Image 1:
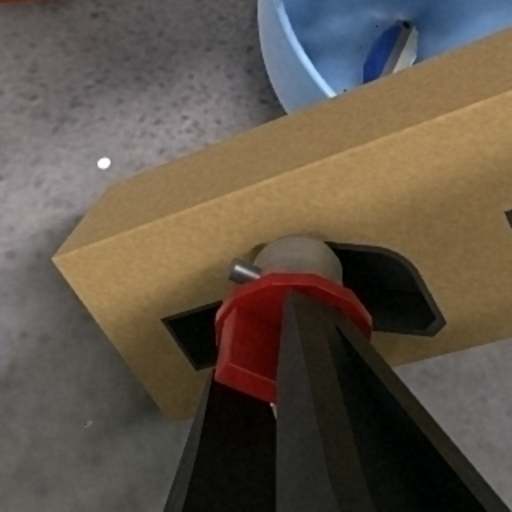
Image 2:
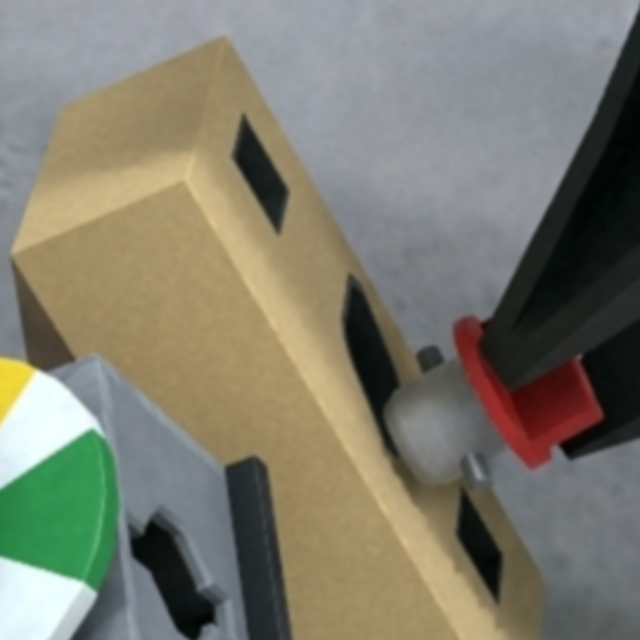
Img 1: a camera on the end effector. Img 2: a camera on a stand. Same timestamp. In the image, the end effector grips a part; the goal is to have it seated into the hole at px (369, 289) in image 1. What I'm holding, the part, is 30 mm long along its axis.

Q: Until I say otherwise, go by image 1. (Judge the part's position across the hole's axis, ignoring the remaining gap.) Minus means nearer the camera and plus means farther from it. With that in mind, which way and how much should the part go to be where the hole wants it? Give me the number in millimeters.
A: +4.8 mm
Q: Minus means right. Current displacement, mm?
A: 14.4 mm
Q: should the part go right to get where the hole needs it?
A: yes
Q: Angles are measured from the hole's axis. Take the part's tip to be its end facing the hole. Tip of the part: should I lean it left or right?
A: Right.
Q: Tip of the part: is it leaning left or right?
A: Left.
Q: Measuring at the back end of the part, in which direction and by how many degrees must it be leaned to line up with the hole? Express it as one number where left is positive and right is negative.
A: +7°
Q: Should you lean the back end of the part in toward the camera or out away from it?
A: toward
